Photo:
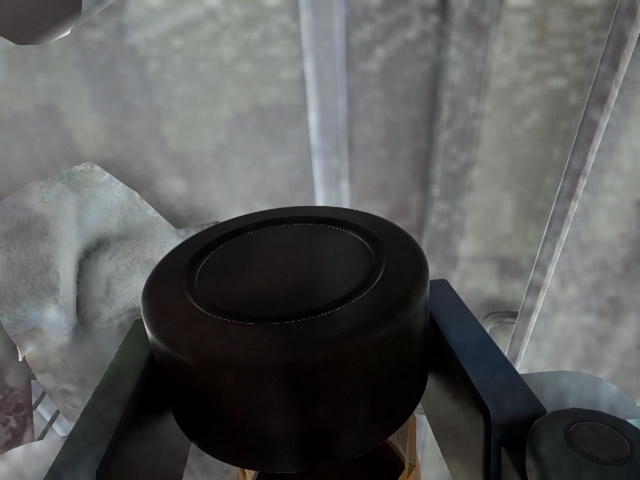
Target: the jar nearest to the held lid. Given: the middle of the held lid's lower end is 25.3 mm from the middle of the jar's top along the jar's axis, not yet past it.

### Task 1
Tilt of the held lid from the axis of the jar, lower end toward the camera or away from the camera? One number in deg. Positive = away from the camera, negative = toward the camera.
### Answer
-12
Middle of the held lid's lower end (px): (299, 358)
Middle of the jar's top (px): (323, 429)
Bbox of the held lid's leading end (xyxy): [169, 286, 428, 473]
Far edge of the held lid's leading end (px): (291, 288)
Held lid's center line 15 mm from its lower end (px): (289, 285)
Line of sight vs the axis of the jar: 28 deg
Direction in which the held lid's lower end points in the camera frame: [0.08, 0.88, 0.46]
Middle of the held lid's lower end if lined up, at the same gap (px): (315, 355)
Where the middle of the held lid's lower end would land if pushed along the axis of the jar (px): (310, 431)
